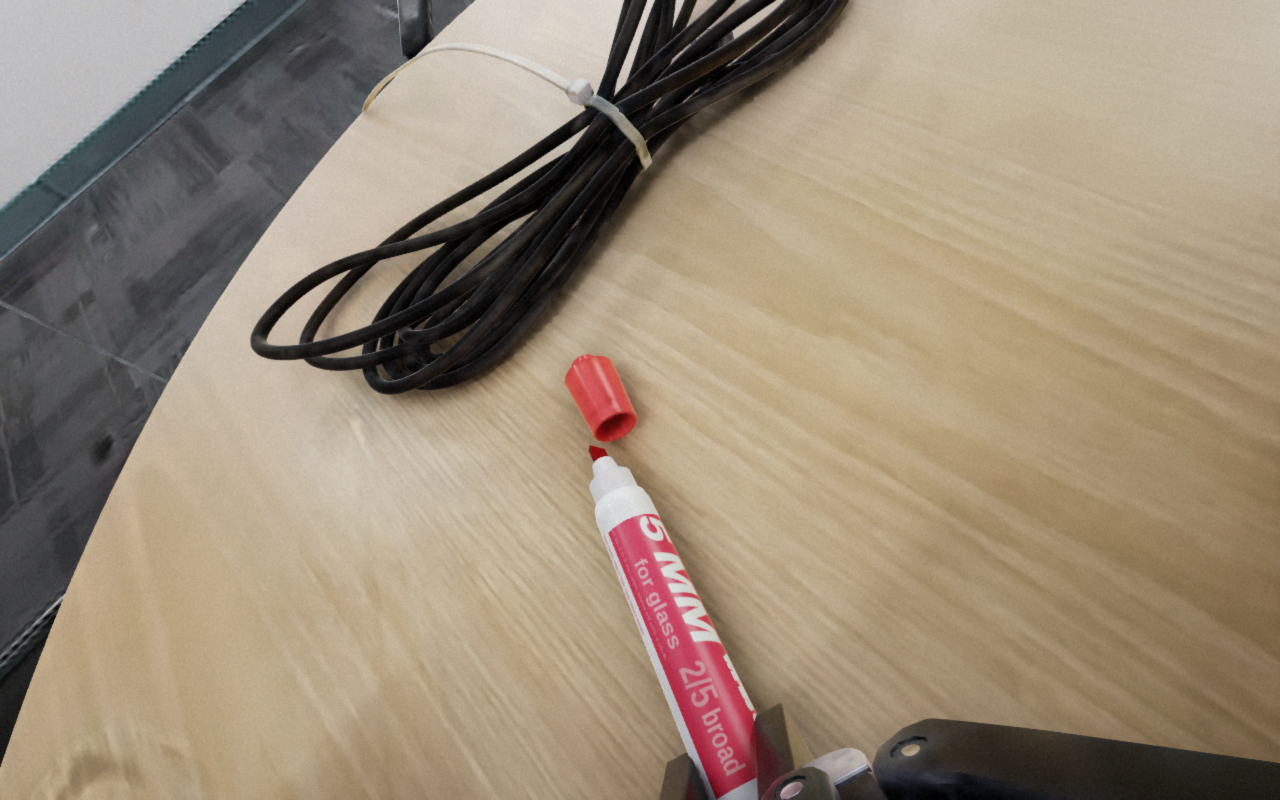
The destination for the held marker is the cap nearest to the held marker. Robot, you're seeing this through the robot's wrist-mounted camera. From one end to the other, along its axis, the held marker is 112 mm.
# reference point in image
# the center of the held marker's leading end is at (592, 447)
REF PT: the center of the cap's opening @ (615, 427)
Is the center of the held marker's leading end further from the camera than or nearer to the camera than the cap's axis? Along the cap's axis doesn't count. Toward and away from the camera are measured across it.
Nearer

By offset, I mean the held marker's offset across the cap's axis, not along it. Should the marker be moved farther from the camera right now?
Yes

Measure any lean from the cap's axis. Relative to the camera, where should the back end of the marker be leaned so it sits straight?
Away from the camera

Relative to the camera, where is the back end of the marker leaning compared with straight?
Toward the camera

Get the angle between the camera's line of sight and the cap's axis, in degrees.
58.2 degrees

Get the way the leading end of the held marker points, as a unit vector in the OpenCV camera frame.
[-0.38, -0.71, 0.59]

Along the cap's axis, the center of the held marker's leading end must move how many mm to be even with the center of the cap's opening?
6 mm

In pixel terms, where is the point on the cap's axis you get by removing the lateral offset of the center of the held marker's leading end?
(623, 443)

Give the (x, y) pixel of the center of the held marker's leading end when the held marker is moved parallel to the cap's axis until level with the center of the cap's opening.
(585, 430)

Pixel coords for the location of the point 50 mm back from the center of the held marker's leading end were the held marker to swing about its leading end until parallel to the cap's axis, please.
(662, 598)

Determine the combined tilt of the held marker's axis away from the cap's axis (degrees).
3.2 degrees
